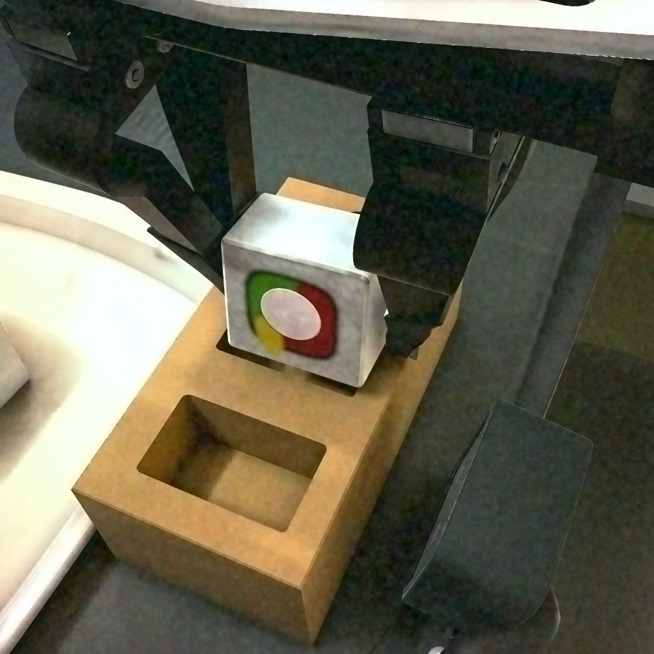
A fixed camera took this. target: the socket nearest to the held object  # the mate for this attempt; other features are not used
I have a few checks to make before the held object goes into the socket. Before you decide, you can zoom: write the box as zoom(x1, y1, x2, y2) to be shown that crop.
zoom(160, 190, 480, 510)
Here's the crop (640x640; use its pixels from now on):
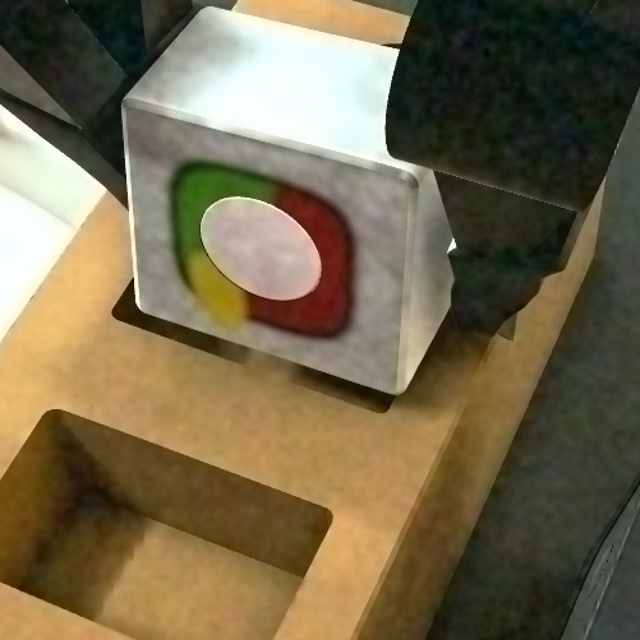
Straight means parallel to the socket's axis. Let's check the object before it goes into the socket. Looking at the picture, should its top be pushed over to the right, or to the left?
Left
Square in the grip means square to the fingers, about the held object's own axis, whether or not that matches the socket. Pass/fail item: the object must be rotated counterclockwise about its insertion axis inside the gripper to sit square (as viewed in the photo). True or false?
False
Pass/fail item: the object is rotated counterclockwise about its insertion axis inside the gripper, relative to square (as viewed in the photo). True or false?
True
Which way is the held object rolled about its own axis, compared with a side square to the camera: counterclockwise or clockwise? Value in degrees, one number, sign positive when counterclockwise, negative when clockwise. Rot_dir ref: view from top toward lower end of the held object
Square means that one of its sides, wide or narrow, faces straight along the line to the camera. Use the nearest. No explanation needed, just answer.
-24
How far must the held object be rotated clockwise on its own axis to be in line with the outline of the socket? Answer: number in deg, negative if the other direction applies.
1
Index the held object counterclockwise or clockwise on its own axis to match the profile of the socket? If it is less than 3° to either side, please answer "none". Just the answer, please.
none
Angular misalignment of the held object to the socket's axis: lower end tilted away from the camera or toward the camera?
toward
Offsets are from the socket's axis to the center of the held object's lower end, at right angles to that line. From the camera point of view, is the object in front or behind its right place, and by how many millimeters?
In front, 4 mm
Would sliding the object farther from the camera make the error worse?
No
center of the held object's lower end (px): [298, 303]
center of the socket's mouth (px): [282, 296]
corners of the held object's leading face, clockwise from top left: [206, 215], [460, 293], [402, 401], [133, 313]
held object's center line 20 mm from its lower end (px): [299, 187]
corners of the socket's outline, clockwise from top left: [190, 190], [455, 275], [385, 415], [106, 317]
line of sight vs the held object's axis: 45°
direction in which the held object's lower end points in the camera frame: [-0.02, 0.72, 0.69]
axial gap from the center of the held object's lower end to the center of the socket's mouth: 3 mm
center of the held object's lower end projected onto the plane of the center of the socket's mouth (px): [300, 315]
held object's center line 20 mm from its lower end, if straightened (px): [289, 204]
